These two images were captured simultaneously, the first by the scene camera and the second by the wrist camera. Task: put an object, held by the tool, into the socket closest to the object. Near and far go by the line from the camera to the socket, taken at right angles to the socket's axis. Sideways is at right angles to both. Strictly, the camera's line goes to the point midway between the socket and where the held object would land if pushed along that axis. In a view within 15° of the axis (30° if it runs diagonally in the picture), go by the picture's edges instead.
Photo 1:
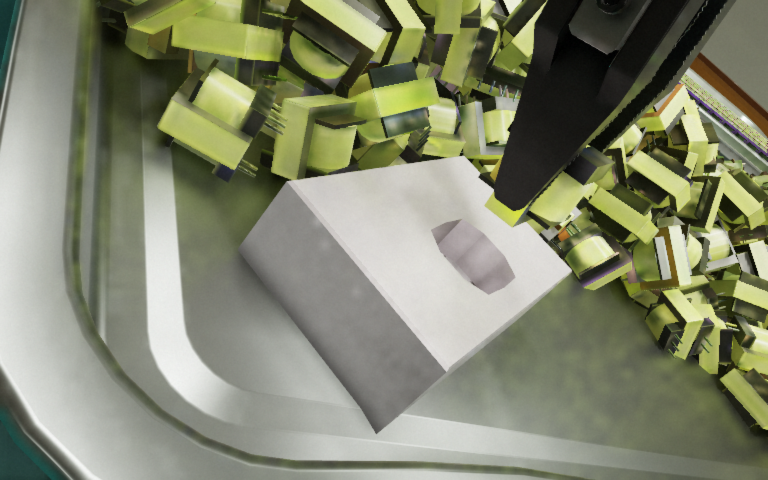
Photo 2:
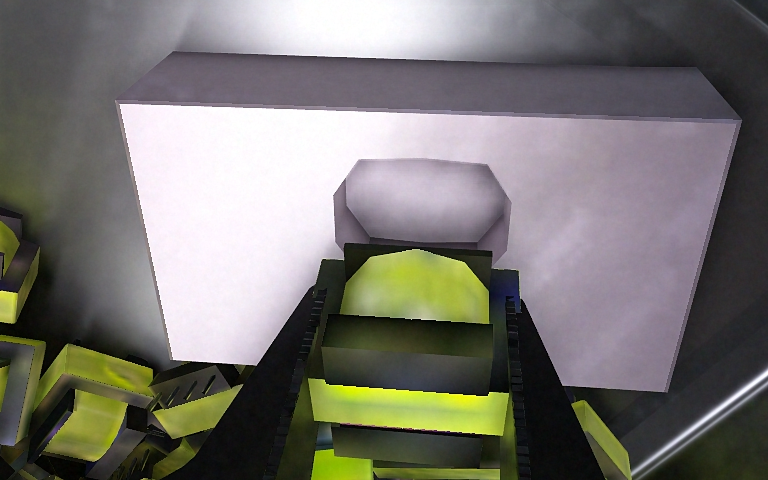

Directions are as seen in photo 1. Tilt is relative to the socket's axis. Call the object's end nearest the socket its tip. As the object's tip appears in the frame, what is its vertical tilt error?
Tip tilted down
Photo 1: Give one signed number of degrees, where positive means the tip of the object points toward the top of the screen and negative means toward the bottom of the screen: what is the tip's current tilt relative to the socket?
-9.3
